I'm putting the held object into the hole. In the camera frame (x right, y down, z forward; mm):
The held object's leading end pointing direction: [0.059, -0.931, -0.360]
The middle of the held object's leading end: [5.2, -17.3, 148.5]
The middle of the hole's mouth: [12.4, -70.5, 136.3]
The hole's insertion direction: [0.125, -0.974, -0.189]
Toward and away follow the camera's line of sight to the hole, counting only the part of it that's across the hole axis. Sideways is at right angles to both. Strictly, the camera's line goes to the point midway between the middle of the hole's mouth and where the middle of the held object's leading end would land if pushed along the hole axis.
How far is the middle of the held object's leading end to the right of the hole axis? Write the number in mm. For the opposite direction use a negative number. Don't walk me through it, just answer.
-0.5
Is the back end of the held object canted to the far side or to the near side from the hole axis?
Far side
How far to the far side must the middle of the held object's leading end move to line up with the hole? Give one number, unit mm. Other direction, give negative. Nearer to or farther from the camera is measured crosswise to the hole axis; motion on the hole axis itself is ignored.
-1.8
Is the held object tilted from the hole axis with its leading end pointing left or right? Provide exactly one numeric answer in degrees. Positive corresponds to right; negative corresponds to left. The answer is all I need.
-3
